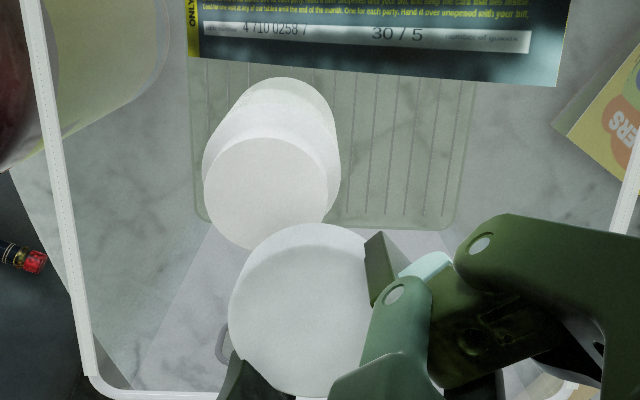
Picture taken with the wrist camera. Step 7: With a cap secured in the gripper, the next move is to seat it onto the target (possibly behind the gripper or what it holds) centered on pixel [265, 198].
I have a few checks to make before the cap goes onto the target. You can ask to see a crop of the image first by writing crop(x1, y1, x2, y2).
crop(170, 50, 520, 400)
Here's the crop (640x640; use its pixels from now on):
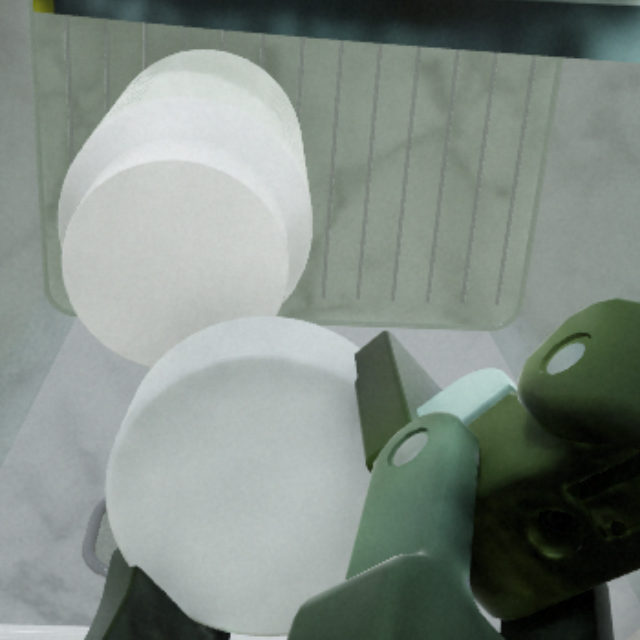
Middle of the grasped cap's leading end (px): (267, 453)
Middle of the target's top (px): (175, 270)
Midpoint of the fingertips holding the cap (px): (290, 482)
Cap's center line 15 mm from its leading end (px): (263, 500)
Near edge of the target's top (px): (184, 159)
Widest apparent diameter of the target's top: 229 px
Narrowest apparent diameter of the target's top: 207 px
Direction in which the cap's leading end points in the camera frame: [0.03, -0.27, 0.96]
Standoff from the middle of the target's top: 25.9 mm
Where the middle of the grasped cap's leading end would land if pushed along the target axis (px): (267, 375)
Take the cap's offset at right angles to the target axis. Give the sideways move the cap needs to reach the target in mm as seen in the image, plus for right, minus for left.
-18.7 mm
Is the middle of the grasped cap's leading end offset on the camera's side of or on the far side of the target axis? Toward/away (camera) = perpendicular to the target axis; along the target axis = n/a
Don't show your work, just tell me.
Far side
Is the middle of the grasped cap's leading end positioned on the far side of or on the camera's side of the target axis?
Far side
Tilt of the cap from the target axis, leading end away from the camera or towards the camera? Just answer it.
Away
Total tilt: 7°
